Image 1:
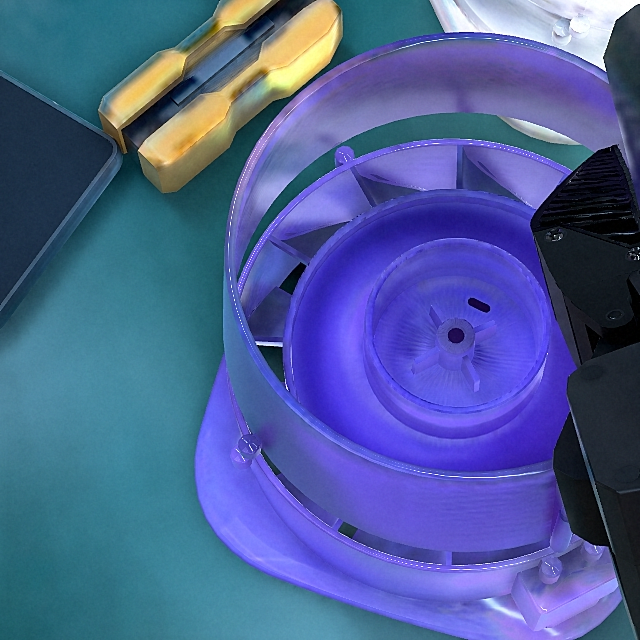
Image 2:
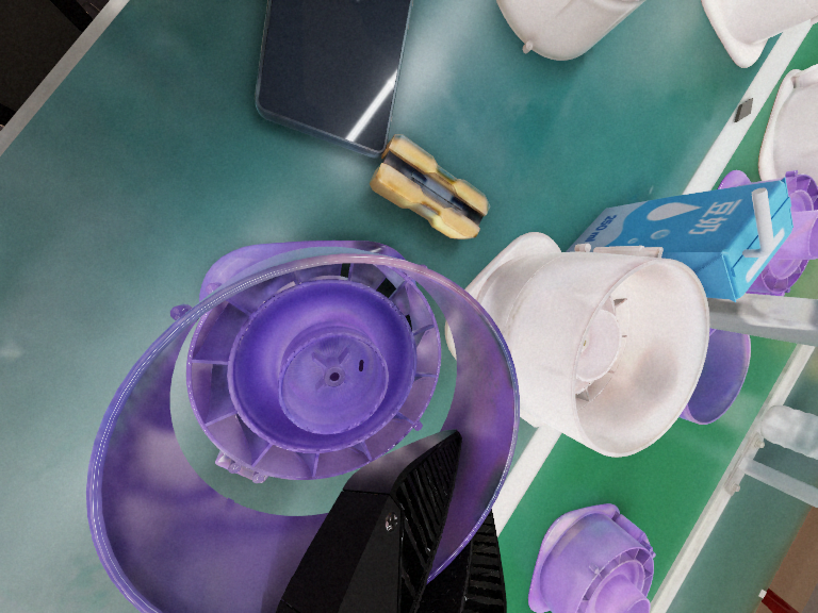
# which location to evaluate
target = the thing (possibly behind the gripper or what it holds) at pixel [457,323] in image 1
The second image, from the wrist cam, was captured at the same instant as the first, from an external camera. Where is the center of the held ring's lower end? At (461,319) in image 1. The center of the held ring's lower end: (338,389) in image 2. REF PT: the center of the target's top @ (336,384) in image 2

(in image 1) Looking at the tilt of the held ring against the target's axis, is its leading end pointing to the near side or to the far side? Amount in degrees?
1° to the near side

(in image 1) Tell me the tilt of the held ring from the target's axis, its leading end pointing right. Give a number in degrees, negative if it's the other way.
+1

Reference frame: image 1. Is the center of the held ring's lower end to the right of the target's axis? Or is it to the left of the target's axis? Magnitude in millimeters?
1 mm right

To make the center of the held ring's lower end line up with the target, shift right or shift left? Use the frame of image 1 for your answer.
left

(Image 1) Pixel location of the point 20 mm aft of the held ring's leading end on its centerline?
(464,290)

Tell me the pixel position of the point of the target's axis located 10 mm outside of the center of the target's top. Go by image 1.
(459,311)

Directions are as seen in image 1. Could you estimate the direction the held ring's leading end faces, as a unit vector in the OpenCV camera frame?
[0.03, 0.36, 0.93]

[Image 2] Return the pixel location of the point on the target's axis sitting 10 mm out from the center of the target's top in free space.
(339,394)

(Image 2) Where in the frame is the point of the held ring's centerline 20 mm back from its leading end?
(345,410)

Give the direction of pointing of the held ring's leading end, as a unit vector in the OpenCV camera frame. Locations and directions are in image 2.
[-0.37, -0.14, 0.92]

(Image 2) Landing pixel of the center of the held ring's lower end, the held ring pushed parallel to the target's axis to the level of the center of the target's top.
(337,386)

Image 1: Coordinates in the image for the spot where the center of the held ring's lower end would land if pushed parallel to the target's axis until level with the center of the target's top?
(460,323)

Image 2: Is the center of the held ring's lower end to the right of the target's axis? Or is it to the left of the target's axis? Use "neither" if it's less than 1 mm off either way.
neither
